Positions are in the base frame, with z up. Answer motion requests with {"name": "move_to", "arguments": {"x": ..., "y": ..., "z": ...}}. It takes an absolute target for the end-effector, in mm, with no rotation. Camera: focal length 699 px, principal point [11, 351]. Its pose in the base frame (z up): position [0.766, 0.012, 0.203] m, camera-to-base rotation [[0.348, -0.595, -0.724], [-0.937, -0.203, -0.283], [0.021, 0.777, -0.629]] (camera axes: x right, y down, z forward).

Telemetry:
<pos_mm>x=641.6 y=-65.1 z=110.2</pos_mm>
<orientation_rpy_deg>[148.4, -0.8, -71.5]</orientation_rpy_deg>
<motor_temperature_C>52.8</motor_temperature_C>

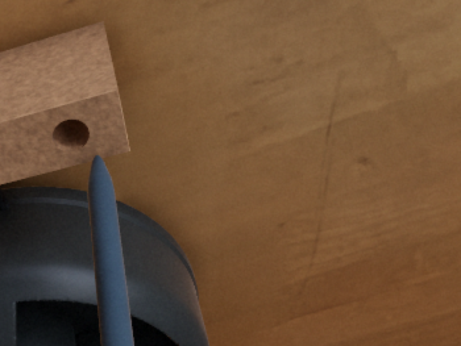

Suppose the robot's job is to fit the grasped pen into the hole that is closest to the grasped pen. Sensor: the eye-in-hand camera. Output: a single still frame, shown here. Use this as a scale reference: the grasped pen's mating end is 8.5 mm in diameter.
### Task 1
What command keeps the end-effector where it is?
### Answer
{"name": "move_to", "arguments": {"x": 641.6, "y": -65.1, "z": 110.2}}

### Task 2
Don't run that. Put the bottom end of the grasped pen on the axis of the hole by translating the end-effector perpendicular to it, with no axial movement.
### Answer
{"name": "move_to", "arguments": {"x": 644.5, "y": -54.4, "z": 110.2}}
